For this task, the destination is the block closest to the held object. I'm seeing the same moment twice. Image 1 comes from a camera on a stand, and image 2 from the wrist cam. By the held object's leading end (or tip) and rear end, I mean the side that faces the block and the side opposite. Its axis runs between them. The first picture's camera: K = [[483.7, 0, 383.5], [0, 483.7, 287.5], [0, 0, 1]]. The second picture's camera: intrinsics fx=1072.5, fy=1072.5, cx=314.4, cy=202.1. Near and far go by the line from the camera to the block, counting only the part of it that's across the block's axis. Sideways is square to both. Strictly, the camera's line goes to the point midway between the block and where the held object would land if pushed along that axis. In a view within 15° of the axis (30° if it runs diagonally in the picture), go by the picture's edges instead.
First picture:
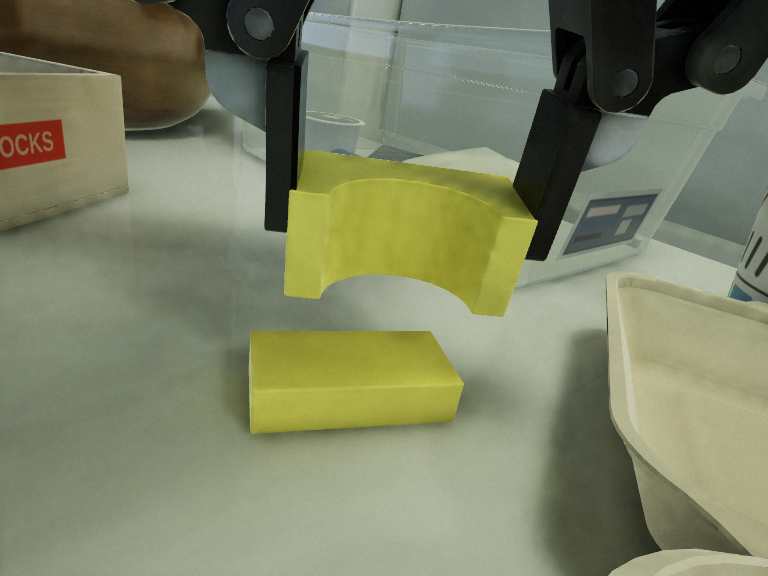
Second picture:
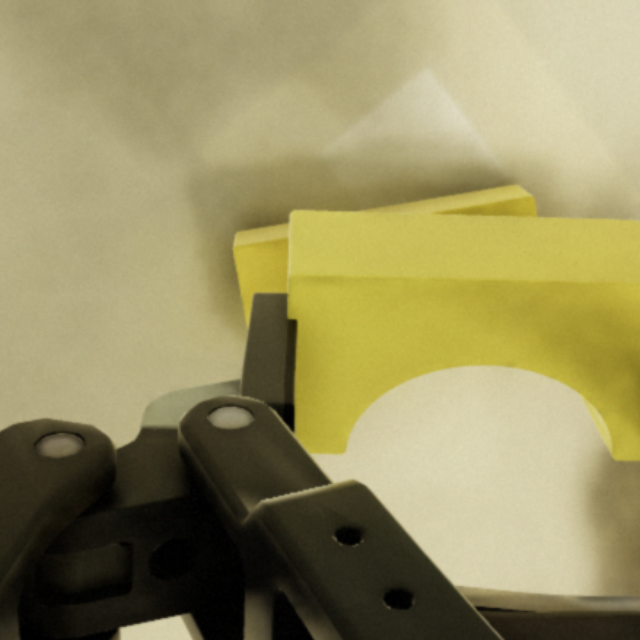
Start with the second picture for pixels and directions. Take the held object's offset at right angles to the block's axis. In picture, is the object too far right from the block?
Yes

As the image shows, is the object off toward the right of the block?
Yes

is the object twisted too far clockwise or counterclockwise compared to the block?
clockwise

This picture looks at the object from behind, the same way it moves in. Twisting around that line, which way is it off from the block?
Clockwise.

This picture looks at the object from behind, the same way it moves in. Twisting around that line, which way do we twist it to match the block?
Counterclockwise.

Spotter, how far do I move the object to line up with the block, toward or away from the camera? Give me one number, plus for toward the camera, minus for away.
-1.8 mm

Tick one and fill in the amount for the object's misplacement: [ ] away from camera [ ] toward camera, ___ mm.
Toward camera, 1.8 mm

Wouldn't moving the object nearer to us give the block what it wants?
No

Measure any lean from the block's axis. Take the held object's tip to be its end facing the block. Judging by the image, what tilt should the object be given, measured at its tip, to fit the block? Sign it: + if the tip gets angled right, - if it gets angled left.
-5°

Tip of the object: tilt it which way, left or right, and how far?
5° to the left

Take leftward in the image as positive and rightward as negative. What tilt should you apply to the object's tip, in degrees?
5°

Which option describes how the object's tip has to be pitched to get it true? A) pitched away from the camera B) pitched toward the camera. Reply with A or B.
A

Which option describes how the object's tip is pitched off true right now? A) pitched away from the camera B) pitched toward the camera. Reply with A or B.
B

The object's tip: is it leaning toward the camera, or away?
toward
